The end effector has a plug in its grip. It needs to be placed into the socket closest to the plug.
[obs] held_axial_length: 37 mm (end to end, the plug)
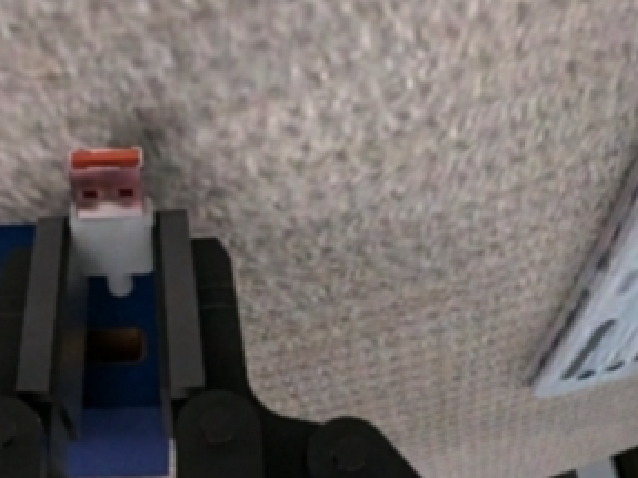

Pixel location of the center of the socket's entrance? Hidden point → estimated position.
(103, 346)
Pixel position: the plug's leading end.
(120, 287)
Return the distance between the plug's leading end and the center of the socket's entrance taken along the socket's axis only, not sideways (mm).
7
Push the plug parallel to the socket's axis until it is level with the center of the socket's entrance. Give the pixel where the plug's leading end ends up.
(122, 304)
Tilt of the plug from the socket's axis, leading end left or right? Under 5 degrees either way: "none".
none
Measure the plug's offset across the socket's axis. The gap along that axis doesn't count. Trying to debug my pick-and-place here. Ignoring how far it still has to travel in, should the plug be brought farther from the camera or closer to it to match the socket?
Closer
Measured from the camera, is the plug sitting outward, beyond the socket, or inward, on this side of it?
Outward
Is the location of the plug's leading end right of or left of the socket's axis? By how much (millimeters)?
5 mm right
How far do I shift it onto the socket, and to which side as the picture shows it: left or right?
5 mm to the left
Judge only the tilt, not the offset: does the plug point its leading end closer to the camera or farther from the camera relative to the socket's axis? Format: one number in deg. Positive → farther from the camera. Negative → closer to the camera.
0
